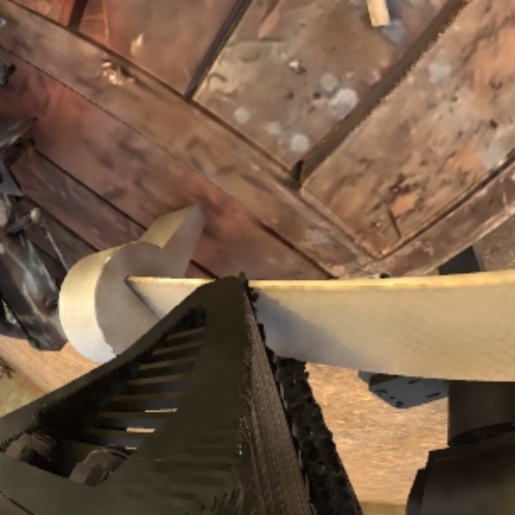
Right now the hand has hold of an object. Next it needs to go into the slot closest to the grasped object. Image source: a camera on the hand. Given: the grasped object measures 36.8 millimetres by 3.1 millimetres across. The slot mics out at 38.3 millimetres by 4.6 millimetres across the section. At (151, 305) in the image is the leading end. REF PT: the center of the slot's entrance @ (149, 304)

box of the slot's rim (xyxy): [122, 274, 174, 330]
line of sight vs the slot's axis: 42°
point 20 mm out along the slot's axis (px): (180, 301)
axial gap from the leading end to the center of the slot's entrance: 1 mm
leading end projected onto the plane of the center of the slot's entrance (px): (149, 305)
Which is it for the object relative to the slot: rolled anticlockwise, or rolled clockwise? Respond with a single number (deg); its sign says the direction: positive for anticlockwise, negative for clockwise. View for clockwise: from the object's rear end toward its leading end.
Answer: -5
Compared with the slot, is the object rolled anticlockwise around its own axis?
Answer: no
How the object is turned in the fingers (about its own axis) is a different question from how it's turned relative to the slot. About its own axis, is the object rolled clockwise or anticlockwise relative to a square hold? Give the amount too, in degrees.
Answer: anticlockwise, 1°
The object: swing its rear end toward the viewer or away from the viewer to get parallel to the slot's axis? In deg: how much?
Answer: away, 13°
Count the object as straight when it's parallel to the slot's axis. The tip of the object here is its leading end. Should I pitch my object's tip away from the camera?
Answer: No.
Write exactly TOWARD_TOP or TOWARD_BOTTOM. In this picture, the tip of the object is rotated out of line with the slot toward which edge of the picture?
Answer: TOWARD_TOP
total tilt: 15°
